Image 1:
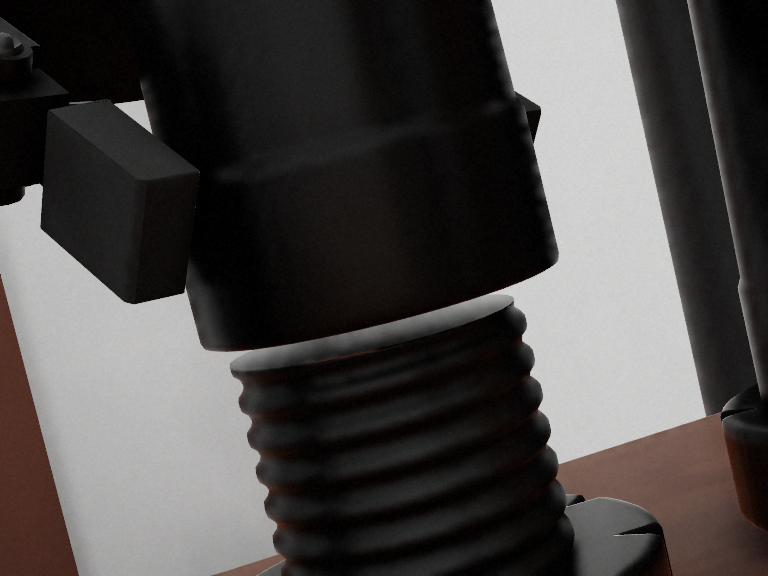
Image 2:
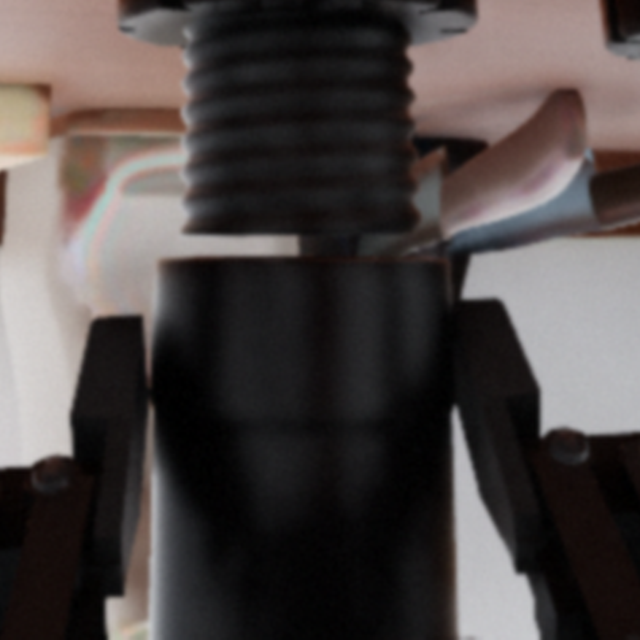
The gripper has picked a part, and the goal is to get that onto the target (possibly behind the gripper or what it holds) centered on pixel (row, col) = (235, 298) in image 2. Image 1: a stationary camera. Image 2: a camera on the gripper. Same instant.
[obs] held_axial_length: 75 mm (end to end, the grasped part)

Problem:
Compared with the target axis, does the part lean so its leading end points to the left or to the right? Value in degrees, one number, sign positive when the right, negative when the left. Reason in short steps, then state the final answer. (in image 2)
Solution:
Leading end at (302, 257)
30 mm back along its center line: (303, 492)
If it were straight, that would be at (306, 492)
The difference has a component of 3.2 px to the left
At about 7.25 px/mm, that's 3.2 / 7.25 = 0.4 mm
Its rear end leans asin(0.4 / 30) = 1° that way, so its leading end points to the right
So: 1
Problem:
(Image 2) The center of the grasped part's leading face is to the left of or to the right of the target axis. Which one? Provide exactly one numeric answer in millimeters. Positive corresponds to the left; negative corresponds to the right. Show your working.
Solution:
Leading end at (302, 257), target at (298, 235)
Gap along the axis ≈ 3.0 mm
Pushed straight on, it lands at (301, 235)
Its miss has a component of 3.5 px to the right
Scale that way ≈ 6.78 px/mm
Offset = 3.5 / 6.78 = 0.5 mm
So: -0.5
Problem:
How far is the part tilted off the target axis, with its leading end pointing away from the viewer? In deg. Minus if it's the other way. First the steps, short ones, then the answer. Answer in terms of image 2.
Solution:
Leading end at (302, 257)
30 mm back along its center line: (303, 492)
If it were straight, that would be at (306, 492)
The difference has a component of 0.1 px toward the viewer
At about 1.47 px/mm, that's 0.1 / 1.47 = 0.1 mm
Its rear end leans asin(0.1 / 30) = 0° that way
So: 0
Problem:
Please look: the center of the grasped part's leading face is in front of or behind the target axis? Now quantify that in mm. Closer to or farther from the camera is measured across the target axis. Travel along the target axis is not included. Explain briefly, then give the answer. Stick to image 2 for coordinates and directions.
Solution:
Image 2: leading end at (302, 257), target at (298, 235)
Image 1: leading end at (381, 302), target at (372, 329)
Let g be the gap along the axis, d the offset away from image 2's camera, and s the offset to the right in image 2
s ≈ 0.5 mm
In image 2 it looks 3.0 mm out along the axis: 1.0 g = 3.0
In image 1 it looks 1.8 mm across the axis (right is positive): 0.63 d + 0.78 s = 1.8
Solving: g = 3.0 mm, d = 2.2 mm
So: behind, 2.2 mm
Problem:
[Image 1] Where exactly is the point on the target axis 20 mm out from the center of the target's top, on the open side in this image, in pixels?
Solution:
(333, 165)
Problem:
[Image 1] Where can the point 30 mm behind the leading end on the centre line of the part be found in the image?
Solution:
(318, 52)
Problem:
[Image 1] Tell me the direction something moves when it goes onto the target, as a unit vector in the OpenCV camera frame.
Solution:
[0.23, 0.97, 0.09]
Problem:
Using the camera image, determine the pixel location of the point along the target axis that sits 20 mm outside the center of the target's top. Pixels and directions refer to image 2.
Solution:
(300, 389)
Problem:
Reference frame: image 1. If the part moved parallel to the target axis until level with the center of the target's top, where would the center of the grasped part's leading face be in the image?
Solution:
(386, 327)
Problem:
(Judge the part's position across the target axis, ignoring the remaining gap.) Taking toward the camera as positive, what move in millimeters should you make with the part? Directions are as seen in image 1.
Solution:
-1.3 mm
